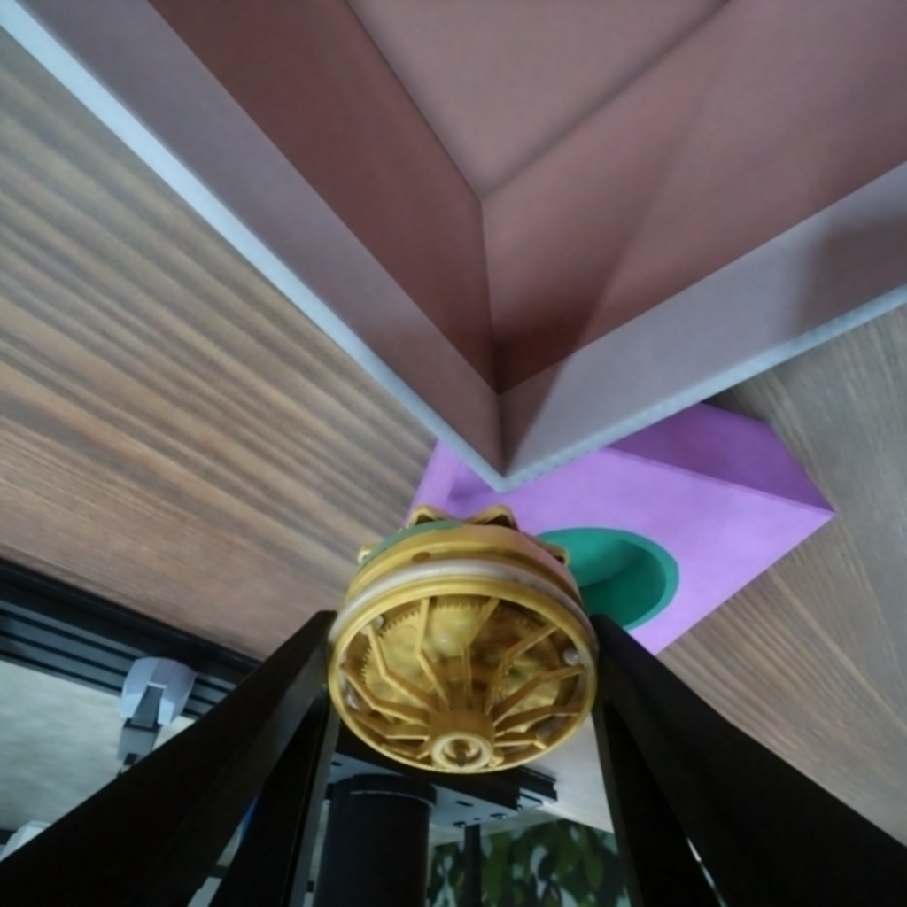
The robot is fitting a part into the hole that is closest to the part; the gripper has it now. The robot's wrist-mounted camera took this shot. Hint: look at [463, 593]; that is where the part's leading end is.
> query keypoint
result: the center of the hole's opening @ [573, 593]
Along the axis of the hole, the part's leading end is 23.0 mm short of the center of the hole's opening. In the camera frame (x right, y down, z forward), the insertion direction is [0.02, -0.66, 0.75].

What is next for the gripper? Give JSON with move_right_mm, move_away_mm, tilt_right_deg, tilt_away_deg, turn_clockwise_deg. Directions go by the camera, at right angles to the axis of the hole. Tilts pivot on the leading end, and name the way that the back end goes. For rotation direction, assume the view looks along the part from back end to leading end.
{"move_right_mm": 28.1, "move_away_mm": 39.5, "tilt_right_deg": -2, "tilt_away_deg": 16, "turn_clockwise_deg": 0}
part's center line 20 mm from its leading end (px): [462, 667]
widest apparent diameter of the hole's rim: 184 px
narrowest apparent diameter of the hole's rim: 101 px
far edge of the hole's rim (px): [573, 638]
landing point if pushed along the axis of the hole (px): [463, 516]
